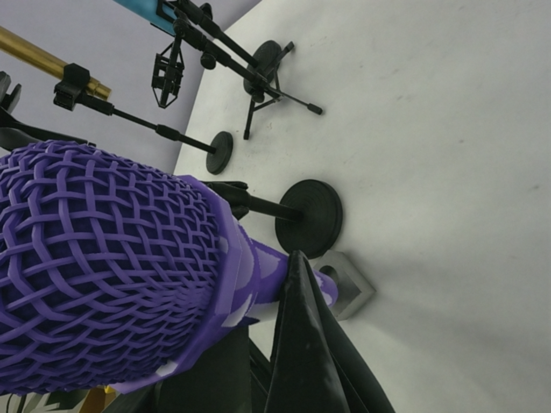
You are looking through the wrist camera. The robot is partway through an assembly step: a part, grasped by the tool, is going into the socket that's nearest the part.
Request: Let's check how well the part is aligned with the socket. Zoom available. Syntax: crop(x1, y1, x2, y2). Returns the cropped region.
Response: crop(260, 250, 370, 360)
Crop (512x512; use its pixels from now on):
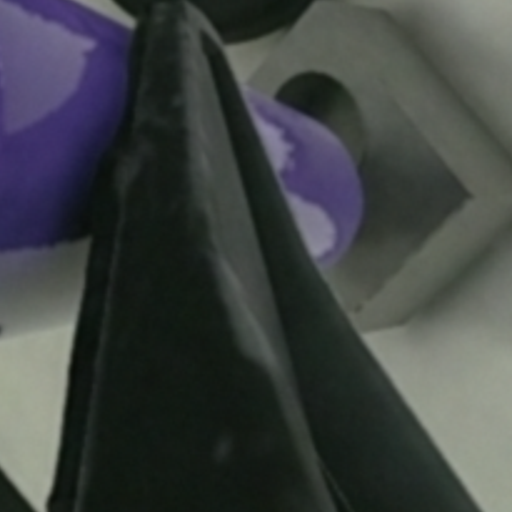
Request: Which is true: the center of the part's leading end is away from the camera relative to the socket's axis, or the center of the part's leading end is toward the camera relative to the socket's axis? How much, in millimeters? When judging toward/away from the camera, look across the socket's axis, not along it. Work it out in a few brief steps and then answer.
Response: Leading end at (304, 196), socket at (313, 131)
Gap along the axis ≈ 12.2 mm
Pushed straight in, it lands at (336, 195)
Its miss has a component of 17.7 px toward the camera
Scale that way ≈ 3.73 px/mm
Offset = 17.7 / 3.73 = 4.7 mm
=> Toward, 4.7 mm
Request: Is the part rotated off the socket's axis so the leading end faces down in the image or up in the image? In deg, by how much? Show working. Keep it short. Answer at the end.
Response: Leading end at (304, 196)
50 mm back along its center line: (241, 187)
If it were straight, that would be at (144, 204)
The difference has a component of 17.2 px up in the image
At about 5.94 px/mm, that's 17.2 / 5.94 = 2.9 mm
Its tail end leans asin(2.9 / 50) = 3° that way, so its leading end points down in the image
=> Down, 3 degrees
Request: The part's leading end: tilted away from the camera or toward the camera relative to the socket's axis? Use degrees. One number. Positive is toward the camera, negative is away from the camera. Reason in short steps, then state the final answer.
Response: If it were straight, the part would be seen about 36° from end-on
It's seen about 12° from end-on
Its tail end leans 36 - 12 = 24° toward the camera, so its leading end points away from the camera
=> -24
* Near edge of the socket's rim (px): (364, 129)
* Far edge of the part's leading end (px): (247, 195)
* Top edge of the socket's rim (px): (308, 71)
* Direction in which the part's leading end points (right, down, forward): [0.40, 0.35, 0.85]
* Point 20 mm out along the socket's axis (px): (259, 130)
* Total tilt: 23 degrees
